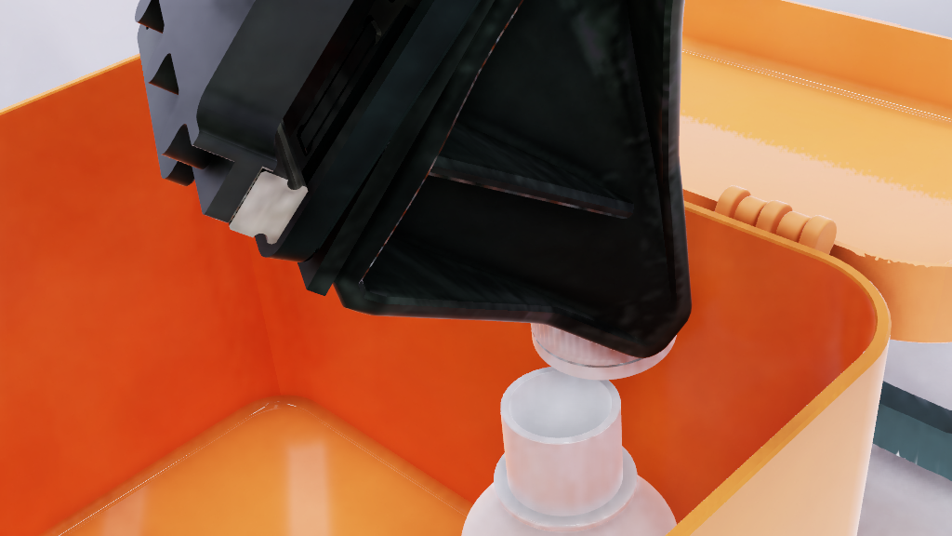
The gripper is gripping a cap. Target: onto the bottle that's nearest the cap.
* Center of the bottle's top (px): [560, 402]
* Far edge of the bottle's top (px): [559, 365]
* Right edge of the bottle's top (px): [621, 400]
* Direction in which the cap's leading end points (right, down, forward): [0.11, 0.79, 0.61]
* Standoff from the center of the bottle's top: 6.8 mm
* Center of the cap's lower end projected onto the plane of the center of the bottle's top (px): [604, 358]

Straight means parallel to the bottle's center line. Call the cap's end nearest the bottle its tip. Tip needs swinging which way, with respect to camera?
Toward the camera.

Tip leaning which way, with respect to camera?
Away from the camera.

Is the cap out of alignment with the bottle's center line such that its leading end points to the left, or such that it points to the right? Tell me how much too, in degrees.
Right, 1°

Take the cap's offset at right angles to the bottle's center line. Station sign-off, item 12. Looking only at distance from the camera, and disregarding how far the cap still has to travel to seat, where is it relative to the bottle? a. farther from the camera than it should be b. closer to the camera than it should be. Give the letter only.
a

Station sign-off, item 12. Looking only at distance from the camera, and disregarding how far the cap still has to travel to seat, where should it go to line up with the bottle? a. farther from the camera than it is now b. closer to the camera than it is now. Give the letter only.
b

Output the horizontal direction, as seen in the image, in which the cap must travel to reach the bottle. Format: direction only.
left
